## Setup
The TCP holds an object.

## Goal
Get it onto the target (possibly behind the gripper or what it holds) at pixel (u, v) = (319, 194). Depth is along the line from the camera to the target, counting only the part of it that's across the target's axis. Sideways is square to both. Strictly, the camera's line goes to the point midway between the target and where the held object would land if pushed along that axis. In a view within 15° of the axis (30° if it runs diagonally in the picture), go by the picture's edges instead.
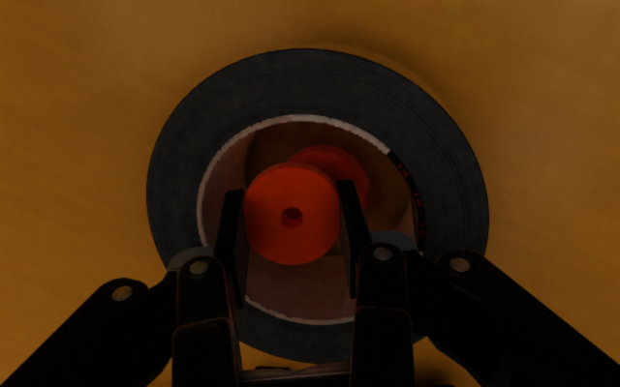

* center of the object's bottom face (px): (292, 209)
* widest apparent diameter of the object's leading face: 98 px
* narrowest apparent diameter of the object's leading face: 93 px
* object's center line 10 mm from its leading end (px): (292, 218)
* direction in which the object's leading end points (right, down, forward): [-0.03, -0.27, 0.96]
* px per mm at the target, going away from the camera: 2.3
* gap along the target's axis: 16 mm
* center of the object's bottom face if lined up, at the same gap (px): (312, 211)
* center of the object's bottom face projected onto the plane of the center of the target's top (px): (301, 192)
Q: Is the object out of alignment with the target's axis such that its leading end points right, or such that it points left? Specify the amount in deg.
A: 8 degrees left
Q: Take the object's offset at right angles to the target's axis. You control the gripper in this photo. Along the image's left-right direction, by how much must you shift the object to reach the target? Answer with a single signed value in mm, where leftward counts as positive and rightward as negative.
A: -7 mm
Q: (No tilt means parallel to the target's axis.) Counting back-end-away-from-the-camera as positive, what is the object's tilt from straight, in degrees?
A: -10 degrees
